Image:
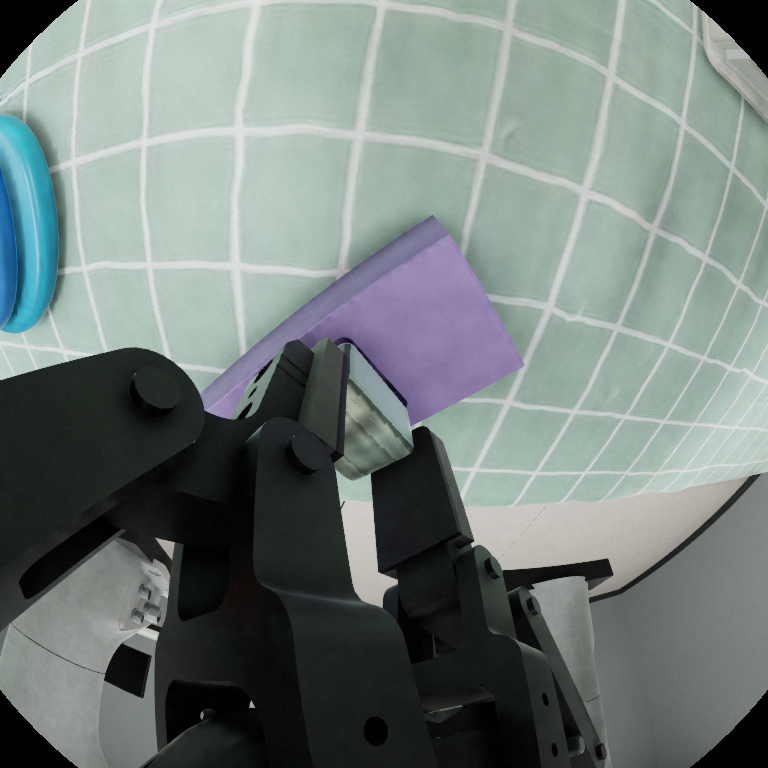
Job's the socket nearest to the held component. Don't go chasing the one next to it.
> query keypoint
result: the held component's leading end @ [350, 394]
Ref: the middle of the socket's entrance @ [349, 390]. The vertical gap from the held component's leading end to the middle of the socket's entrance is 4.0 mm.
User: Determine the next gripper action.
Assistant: Swing the held component's tail end 2.9° left and 3.3° farther from the camera, pivoting on its leading end. Turn it 2.2° counterclockwise, as seen from its tail end. Shift the held component 2.0 mm farther from the camera. Then push it straight in.
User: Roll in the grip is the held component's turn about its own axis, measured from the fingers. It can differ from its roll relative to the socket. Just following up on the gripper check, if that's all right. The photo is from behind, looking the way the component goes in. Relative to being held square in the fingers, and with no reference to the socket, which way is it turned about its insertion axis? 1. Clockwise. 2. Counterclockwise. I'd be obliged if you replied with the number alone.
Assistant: 1
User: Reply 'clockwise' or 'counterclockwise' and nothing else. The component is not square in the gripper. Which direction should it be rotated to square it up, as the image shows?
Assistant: counterclockwise
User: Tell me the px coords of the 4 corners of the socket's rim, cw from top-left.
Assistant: [286, 375], [346, 333], [411, 405], [353, 436]
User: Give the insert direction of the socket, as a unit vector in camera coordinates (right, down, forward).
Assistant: [-0.01, -0.61, 0.79]
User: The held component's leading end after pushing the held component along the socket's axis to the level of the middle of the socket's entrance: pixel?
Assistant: [351, 385]
